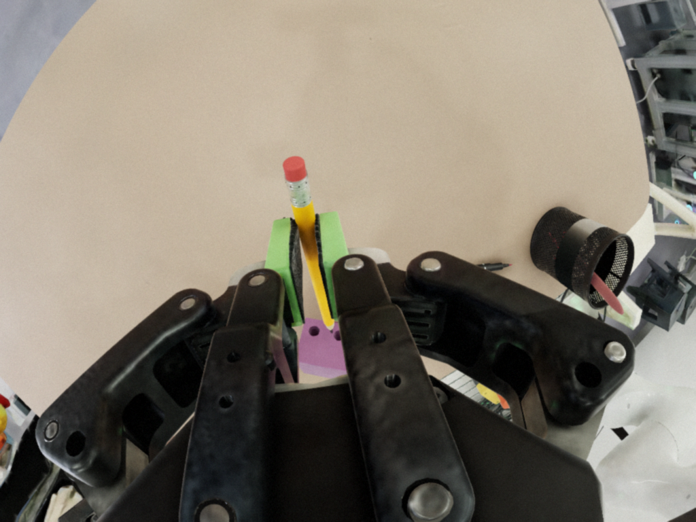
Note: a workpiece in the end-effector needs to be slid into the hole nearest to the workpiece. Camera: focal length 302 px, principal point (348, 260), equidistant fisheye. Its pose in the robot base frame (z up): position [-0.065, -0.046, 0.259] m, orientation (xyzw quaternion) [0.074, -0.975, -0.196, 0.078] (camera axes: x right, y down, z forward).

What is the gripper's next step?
Shift the workpiece 5.2 mm right. Then push it straight in.
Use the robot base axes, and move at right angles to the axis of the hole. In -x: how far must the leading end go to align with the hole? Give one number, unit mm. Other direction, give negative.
4.9
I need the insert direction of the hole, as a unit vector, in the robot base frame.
[-0.23, 0.80, -0.56]
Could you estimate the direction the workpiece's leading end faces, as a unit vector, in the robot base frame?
[-0.24, 0.78, -0.58]
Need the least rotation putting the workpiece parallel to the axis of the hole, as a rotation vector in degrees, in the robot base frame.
[1, 0, 0]
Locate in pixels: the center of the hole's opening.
(339, 335)
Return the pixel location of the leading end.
(331, 332)
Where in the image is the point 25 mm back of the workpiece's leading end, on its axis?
(329, 321)
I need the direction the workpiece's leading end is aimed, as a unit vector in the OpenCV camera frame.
[0.03, 0.51, 0.86]
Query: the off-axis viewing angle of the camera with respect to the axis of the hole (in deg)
18
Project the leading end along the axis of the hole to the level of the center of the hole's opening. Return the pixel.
(332, 337)
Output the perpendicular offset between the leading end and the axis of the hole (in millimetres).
5.3
